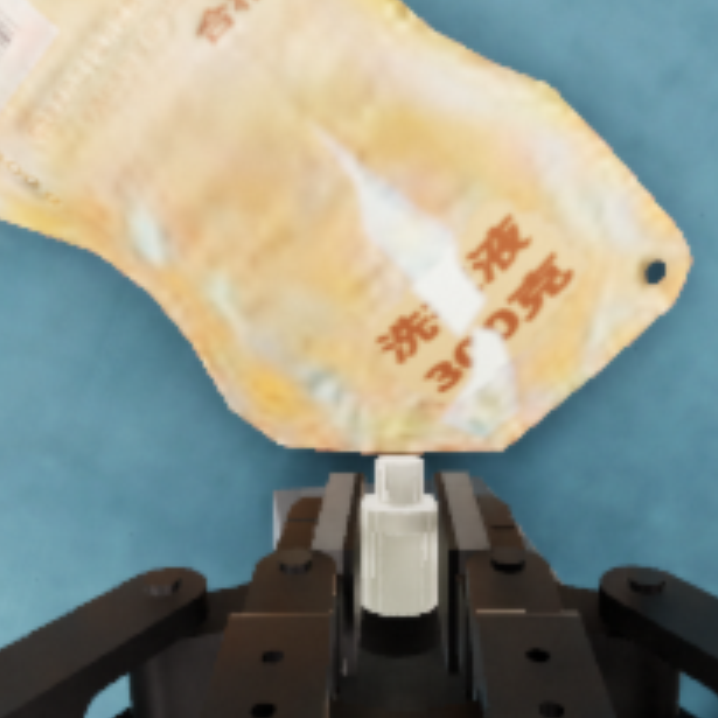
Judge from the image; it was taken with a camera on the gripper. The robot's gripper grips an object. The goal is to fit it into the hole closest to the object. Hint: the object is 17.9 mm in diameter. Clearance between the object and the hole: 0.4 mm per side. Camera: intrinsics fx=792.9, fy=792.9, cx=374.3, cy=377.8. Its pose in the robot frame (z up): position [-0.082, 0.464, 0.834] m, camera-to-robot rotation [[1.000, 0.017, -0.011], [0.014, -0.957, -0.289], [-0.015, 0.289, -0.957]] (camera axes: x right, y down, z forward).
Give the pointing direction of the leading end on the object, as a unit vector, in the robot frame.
[0.01, -0.97, 0.23]

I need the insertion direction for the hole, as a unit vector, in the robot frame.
[0.00, -1.00, 0.00]

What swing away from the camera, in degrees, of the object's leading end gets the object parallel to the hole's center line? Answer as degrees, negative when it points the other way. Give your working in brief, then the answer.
If it were straight, the object would be seen about 57° from end-on
It's seen about 71° from end-on
Its tail end leans 71 - 57 = 14° away from the camera, so its leading end points towards the camera
=> +14

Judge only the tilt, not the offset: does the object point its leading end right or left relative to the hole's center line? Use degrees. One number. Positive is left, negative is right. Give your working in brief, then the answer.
Leading end at (398, 603)
20 mm back along its center line: (399, 500)
If it were straight, that would be at (401, 509)
The difference has a component of 1.5 px left
At about 5.34 px/mm, that's 1.5 / 5.34 = 0.3 mm
Its tail end leans asin(0.3 / 20) = 1° that way, so its leading end points right
=> -1

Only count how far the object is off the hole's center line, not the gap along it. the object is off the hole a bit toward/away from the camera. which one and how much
away, 2.0 mm

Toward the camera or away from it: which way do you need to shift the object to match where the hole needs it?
Toward

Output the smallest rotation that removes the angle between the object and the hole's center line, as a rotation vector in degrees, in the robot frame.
[13, 0, 0]
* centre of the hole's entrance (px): (395, 626)
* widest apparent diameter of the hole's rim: 99 px
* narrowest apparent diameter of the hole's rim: 58 px
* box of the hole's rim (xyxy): [346, 599, 445, 657]
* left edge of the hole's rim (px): (346, 624)
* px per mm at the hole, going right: 5.2
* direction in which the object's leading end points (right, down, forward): [-0.01, 1.00, 0.06]
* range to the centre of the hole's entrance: 15.8 cm
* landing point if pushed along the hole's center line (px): (398, 620)
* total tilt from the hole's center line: 13°
